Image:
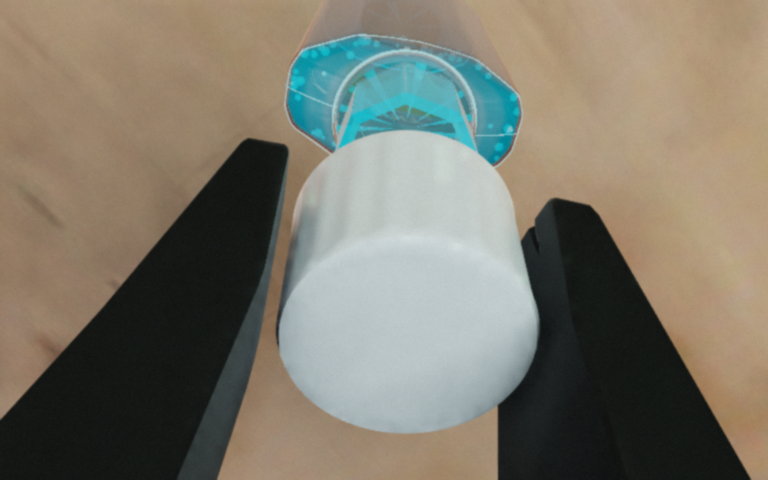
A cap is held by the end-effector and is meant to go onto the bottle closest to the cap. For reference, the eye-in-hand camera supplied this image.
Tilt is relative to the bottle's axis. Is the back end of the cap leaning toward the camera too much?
No

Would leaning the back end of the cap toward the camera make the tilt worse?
No

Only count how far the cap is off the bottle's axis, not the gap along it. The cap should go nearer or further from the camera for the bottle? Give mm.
Nearer, 2 mm.

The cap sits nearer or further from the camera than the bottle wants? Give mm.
Further, 2 mm.

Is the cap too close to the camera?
No.
